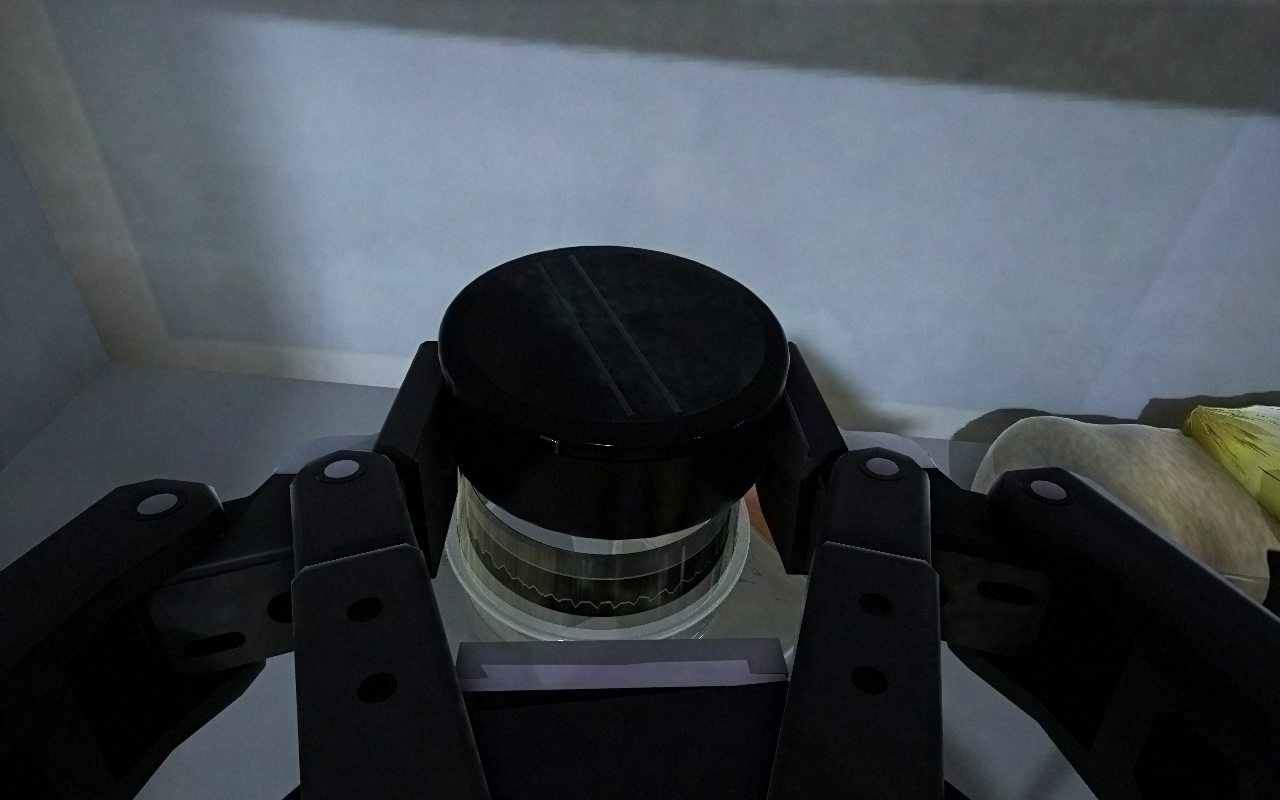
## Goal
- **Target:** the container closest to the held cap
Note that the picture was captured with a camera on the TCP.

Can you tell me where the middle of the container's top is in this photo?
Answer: [603, 448]
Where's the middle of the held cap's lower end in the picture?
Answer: [610, 419]
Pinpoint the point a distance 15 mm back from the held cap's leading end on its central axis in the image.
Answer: [615, 348]
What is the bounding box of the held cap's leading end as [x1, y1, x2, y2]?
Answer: [448, 329, 768, 542]
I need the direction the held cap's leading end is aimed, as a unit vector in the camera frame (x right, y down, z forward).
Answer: [-0.07, 0.77, 0.63]
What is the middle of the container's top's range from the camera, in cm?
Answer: 13.1 cm
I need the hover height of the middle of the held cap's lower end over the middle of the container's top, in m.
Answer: 0.0031 m
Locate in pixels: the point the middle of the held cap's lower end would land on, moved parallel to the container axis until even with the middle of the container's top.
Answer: [609, 432]
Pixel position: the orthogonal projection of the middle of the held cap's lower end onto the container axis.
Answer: [604, 435]
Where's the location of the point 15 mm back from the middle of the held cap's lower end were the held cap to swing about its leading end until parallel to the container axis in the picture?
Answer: [615, 348]
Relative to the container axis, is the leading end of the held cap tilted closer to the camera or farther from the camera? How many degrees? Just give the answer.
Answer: 0.0 degrees
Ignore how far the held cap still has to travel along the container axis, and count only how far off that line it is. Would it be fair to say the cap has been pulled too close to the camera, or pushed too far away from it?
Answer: pushed
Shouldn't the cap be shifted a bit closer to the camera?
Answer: Yes
